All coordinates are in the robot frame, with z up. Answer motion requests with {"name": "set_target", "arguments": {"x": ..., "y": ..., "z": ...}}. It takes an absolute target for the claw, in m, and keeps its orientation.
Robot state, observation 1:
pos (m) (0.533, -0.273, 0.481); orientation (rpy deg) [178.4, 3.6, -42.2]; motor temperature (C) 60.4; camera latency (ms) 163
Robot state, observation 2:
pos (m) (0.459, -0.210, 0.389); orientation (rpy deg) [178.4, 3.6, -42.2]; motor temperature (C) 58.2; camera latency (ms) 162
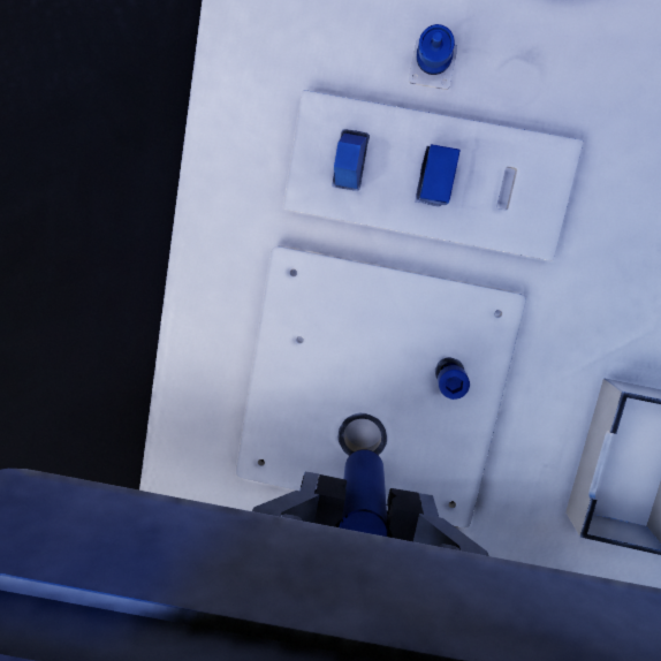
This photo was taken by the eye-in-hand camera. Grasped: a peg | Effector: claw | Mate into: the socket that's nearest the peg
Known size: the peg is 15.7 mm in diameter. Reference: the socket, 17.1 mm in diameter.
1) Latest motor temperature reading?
58.2 C
